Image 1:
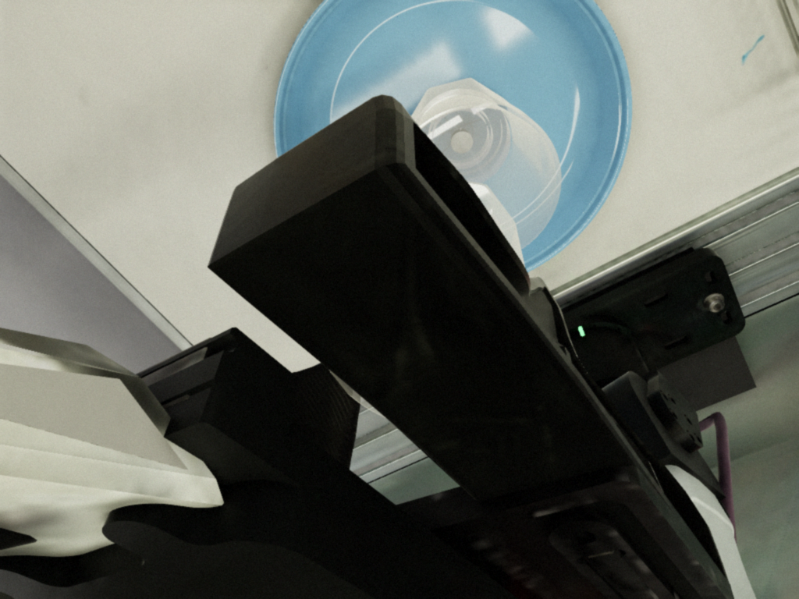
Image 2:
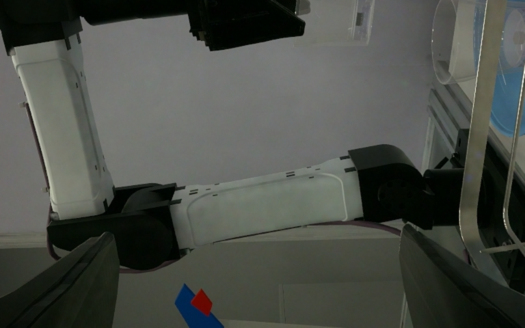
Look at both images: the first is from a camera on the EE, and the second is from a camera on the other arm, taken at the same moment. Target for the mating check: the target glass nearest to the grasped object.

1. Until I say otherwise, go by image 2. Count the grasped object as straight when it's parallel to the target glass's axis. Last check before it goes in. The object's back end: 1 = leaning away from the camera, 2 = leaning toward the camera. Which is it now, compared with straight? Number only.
1

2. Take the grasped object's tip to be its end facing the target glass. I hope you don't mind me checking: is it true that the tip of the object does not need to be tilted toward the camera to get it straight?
Yes

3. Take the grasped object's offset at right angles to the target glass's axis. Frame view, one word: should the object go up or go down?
down

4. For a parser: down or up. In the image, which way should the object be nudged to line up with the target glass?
down

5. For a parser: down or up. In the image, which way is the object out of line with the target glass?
up

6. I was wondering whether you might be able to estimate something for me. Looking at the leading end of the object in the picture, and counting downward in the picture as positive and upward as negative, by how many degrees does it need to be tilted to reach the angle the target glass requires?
-7°

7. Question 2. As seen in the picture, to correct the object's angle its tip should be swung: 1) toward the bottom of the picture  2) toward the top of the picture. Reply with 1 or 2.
2
